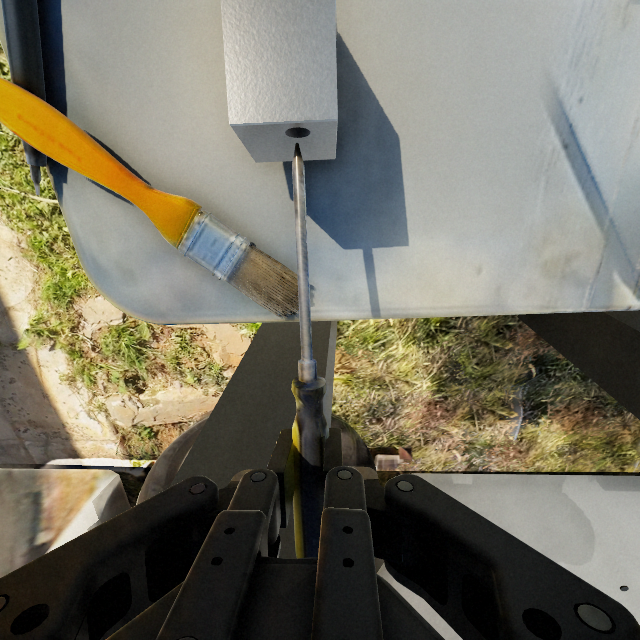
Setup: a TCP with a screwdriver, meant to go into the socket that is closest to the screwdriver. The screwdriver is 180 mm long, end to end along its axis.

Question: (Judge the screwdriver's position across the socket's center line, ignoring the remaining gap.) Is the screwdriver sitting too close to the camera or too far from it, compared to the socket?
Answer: Too far
